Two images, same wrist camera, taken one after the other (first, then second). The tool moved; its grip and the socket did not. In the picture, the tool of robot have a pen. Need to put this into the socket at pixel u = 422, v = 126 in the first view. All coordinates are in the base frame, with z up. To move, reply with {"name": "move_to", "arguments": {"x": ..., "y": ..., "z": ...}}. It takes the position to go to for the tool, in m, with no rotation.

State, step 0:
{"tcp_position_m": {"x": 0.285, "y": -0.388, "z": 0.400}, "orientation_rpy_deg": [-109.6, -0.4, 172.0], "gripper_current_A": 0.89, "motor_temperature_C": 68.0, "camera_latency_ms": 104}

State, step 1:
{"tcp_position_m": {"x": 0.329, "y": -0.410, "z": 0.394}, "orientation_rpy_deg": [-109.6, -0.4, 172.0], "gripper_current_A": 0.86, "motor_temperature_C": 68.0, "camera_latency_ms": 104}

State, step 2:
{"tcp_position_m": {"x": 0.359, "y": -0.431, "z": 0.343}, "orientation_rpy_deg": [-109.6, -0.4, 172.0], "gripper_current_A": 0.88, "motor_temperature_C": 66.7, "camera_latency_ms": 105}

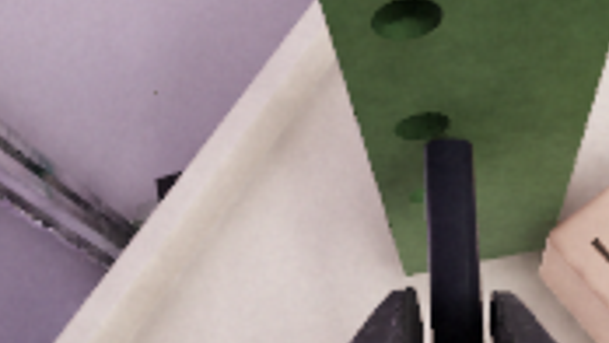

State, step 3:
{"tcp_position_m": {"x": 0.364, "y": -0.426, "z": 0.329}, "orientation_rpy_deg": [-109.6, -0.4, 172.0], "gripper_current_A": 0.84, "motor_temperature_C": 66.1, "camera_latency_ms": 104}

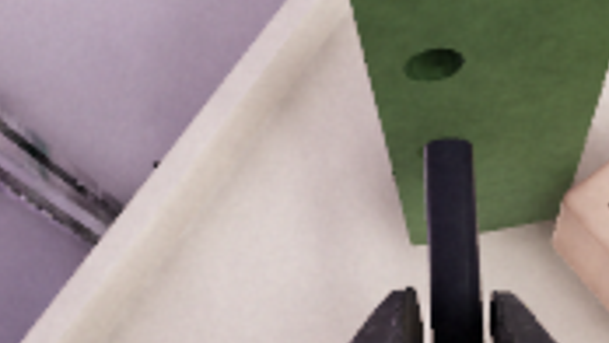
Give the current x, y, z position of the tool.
{"x": 0.364, "y": -0.426, "z": 0.329}
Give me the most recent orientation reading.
[-109.6, -0.4, 172.0]
